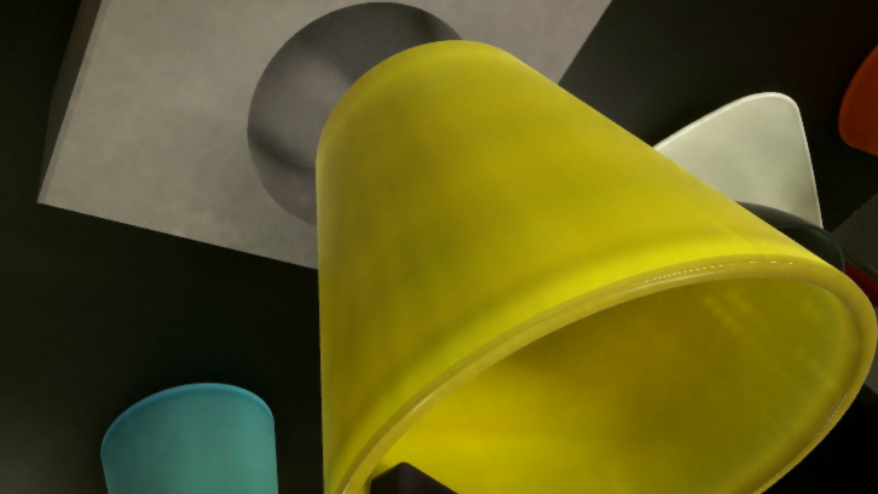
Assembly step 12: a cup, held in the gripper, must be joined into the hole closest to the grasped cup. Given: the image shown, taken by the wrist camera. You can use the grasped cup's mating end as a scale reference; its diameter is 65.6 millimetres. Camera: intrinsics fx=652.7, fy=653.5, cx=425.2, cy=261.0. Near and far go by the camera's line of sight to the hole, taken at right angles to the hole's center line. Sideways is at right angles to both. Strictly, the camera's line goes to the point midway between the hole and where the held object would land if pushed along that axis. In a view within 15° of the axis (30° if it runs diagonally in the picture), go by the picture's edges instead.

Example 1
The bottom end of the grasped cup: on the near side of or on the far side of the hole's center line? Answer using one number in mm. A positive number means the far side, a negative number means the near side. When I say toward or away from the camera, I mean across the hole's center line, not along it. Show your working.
Leading end at (435, 155), hole at (372, 128)
Gap along the axis ≈ 33.4 mm
Pushed straight in, it lands at (389, 95)
Its miss has a component of 16.5 px to the near side
Scale that way ≈ 3.31 px/mm
Offset = 16.5 / 3.31 = 5.0 mm
Answer: -5.0
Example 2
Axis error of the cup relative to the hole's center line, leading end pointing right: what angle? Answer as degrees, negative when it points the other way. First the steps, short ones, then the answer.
Leading end at (435, 155)
50 mm back along its center line: (519, 310)
If it were straight, that would be at (544, 293)
The difference has a component of 30.0 px left
At about 5.86 px/mm, that's 30.0 / 5.86 = 5.1 mm
Its tail end leans asin(5.1 / 50) = 6° that way, so its leading end points right
Answer: 6
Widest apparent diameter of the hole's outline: 248 px
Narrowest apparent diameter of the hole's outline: 216 px
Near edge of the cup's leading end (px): (372, 63)
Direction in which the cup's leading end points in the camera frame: [-0.28, -0.65, 0.71]
